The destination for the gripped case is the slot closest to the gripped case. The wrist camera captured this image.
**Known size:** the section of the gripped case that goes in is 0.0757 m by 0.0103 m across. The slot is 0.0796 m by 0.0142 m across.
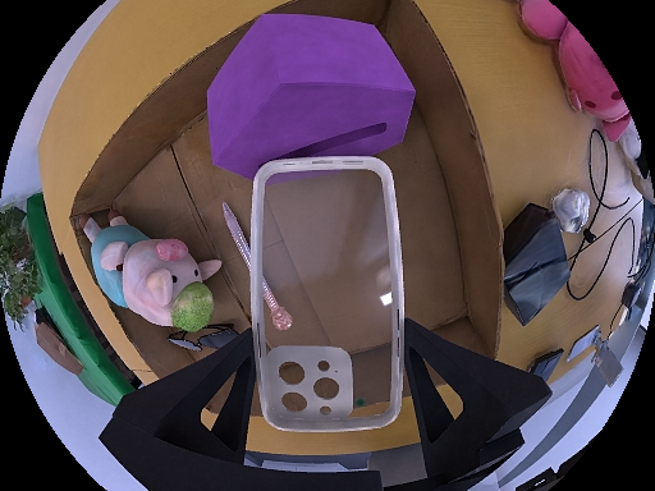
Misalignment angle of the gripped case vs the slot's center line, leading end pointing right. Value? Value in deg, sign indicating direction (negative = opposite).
12

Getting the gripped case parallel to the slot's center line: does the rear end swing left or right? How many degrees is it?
12 degrees right

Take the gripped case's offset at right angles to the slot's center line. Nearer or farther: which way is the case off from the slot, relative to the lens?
Nearer

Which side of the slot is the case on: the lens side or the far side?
the lens side

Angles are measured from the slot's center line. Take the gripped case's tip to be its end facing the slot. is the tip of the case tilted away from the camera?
yes

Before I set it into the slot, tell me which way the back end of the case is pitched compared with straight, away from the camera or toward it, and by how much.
Toward the camera by 9°

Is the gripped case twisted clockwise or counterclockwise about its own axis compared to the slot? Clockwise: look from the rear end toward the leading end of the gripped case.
clockwise
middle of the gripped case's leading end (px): x=322, y=159
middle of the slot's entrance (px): x=321, y=146
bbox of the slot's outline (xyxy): [259, 122, 386, 171]
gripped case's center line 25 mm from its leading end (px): x=323, y=200
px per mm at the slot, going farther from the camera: 0.7
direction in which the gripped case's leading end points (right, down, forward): [-0.04, -0.99, 0.15]
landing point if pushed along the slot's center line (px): x=317, y=144
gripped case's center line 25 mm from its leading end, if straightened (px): x=334, y=200
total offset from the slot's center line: 3.7 mm
